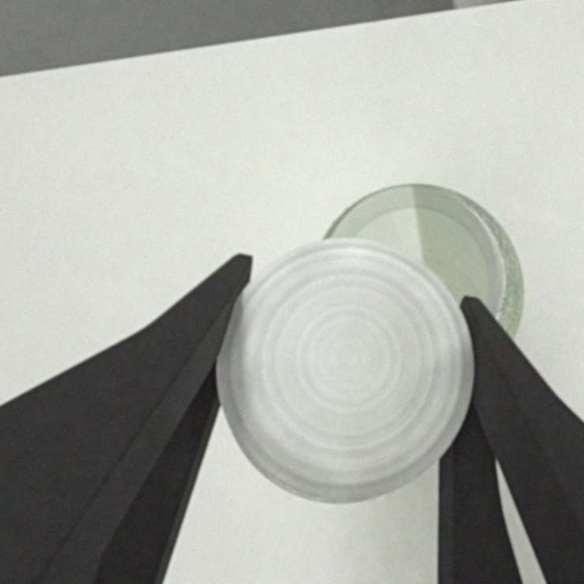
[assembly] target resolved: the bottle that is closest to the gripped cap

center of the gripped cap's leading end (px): (343, 370)
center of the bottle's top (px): (409, 269)
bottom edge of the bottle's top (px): (410, 359)
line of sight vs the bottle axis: 8°
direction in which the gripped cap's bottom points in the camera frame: [-0.14, 0.44, 0.89]
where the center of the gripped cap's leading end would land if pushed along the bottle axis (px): (354, 369)
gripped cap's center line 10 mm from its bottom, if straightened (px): (334, 372)

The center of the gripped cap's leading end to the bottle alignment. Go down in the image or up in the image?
up

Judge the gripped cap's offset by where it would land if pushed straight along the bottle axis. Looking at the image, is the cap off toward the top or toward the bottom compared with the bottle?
It's off toward the bottom of the image.

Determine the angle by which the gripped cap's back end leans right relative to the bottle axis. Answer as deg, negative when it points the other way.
11

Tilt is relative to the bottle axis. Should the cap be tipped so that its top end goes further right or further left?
left

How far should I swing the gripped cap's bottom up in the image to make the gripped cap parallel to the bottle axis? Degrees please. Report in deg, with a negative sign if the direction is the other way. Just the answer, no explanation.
10

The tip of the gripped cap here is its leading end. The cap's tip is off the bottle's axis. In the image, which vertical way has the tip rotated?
Down
